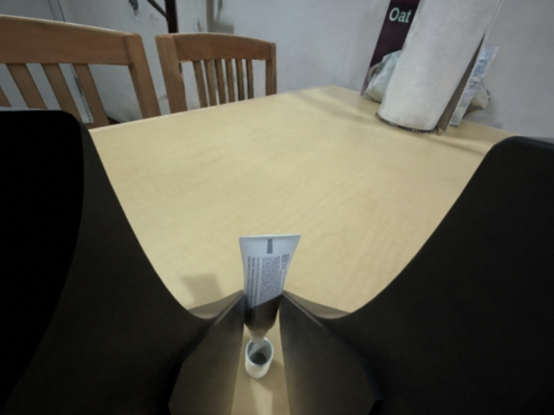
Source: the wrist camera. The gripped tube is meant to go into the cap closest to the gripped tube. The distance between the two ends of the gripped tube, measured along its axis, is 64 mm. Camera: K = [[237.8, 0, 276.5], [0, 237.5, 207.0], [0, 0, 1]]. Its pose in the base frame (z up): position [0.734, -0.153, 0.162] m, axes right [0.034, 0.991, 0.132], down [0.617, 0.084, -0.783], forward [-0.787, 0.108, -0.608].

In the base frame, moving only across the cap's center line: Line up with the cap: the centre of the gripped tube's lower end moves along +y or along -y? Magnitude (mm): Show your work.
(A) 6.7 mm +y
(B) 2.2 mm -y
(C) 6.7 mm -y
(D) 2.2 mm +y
Move right ≈ 2.6 mm, along [0.18, 0.98, 0.00]
Move to the far side ≈ -2.1 mm, along [-0.98, 0.18, 0.00]
y: 2.6 × 0.98 + -2.1 × 0.18 = 2.2 mm
Answer: D
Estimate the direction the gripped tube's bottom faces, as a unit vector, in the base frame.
[0.18, 0.00, -0.98]
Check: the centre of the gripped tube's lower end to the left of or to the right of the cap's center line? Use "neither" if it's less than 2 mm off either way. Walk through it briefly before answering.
Bottom at (257, 338), cap at (259, 351)
Gap along the axis ≈ 9.0 mm
Pushed straight in, it lands at (255, 345)
Its miss has a component of 4.8 px left
Scale that way ≈ 1.88 px/mm
Offset = 4.8 / 1.88 = 2.6 mm
Answer: Left
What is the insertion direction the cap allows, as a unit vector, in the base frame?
[0.00, 0.00, -1.00]
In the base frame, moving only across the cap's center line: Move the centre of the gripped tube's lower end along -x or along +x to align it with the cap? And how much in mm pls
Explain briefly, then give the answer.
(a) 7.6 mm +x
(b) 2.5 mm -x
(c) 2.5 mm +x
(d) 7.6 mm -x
Move right ≈ 2.6 mm, along [0.18, 0.98, 0.00]
Move to the far side ≈ -2.1 mm, along [-0.98, 0.18, 0.00]
x: 2.6 × 0.18 + -2.1 × -0.98 = 2.5 mm
Answer: c
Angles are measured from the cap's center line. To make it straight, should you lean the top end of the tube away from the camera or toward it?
toward
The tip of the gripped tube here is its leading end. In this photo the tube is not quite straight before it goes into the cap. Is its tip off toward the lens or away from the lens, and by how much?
Toward the lens, 10°
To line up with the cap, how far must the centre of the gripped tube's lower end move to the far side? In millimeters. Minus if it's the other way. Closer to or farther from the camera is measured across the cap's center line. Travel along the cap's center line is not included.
-2.1
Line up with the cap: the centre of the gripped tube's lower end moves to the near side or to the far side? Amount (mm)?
2.1 mm to the near side
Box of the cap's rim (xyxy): [247, 338, 271, 364]
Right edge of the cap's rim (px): (271, 353)
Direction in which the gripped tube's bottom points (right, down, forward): [-0.12, 0.88, 0.46]
